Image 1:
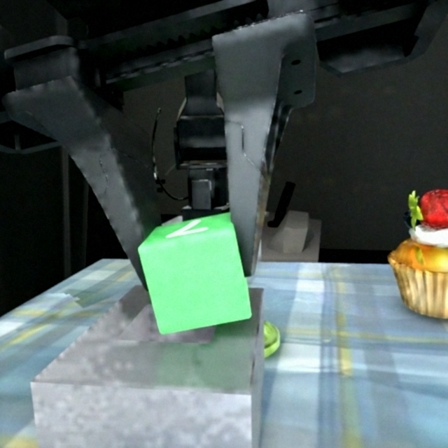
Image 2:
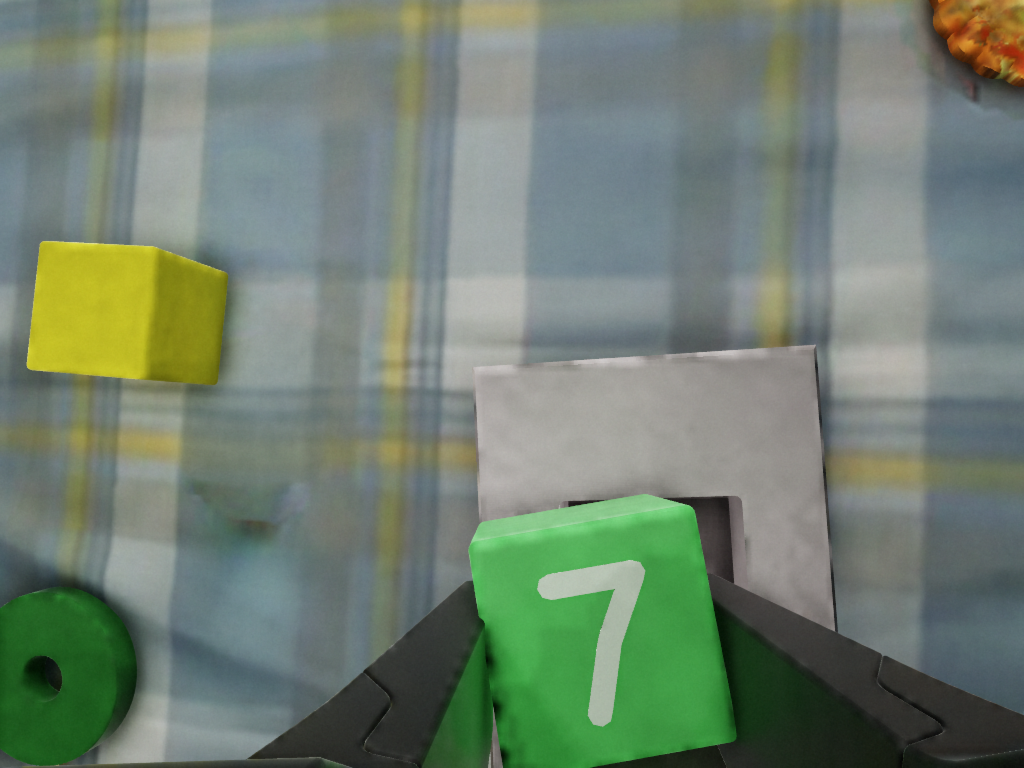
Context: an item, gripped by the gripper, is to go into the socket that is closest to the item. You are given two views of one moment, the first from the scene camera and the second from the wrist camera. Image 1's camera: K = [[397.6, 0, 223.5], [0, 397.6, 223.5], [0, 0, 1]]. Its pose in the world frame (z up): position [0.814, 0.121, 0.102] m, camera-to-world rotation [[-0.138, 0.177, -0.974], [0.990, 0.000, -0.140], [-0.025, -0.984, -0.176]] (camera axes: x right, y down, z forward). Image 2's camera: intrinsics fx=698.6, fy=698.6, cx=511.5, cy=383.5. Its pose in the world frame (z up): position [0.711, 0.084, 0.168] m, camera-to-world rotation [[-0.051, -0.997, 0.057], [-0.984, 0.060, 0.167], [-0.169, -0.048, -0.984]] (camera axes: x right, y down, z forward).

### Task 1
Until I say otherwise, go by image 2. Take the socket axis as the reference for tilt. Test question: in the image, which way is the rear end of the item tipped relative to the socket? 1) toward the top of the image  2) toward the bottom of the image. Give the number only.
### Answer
1

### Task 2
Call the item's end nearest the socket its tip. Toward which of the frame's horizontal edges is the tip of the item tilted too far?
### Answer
Toward the bottom edge

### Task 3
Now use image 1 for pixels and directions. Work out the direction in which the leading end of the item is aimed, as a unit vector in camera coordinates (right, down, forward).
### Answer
[0.20, 0.96, 0.19]

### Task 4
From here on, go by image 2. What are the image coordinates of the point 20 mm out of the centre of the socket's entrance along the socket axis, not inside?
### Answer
(657, 622)

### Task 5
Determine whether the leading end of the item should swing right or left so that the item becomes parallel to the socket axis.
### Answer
Right

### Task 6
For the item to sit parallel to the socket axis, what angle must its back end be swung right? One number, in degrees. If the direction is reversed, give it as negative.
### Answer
-10

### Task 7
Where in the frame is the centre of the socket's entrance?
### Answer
(653, 589)

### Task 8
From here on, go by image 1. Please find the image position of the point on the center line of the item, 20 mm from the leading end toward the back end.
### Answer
(195, 255)

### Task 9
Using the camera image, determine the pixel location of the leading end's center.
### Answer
(208, 308)

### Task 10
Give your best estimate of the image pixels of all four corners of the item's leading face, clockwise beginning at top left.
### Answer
(173, 299), (247, 285), (251, 318), (159, 336)

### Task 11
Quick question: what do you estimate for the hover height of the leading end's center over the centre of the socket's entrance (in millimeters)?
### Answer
5.7

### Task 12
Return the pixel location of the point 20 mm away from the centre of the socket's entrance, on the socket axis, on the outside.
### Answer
(172, 268)

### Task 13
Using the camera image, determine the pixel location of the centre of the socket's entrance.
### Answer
(174, 321)

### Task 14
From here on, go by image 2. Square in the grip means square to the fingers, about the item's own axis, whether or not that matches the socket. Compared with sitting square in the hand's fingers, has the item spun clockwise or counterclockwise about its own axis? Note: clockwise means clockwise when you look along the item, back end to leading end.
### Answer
Counterclockwise

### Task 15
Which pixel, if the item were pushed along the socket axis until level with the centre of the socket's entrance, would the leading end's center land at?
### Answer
(581, 587)

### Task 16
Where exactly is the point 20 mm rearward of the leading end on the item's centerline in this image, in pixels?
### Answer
(593, 623)

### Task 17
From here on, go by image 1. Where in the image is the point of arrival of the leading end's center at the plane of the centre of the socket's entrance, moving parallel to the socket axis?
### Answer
(208, 323)

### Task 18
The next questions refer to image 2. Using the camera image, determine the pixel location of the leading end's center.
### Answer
(579, 595)

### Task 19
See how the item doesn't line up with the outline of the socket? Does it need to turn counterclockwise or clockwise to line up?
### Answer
clockwise

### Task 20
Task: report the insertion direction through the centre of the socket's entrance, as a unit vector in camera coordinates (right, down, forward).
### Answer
[0.17, 0.05, 0.98]

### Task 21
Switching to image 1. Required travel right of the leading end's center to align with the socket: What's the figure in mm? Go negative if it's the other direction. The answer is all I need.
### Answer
-12.1

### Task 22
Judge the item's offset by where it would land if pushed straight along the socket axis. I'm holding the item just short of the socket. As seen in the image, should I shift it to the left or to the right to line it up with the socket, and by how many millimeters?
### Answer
To the left, 12.1 mm
